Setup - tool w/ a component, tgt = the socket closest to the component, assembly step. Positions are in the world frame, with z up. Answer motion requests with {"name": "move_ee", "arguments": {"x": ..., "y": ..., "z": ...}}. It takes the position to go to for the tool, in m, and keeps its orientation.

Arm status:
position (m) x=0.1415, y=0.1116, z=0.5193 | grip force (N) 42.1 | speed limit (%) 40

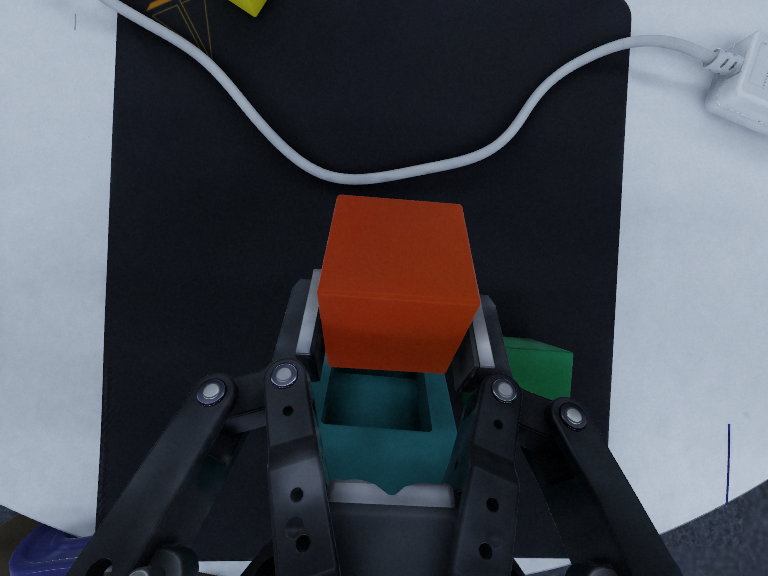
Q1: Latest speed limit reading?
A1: 40%
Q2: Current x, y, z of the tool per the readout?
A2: x=0.1415, y=0.1116, z=0.5193
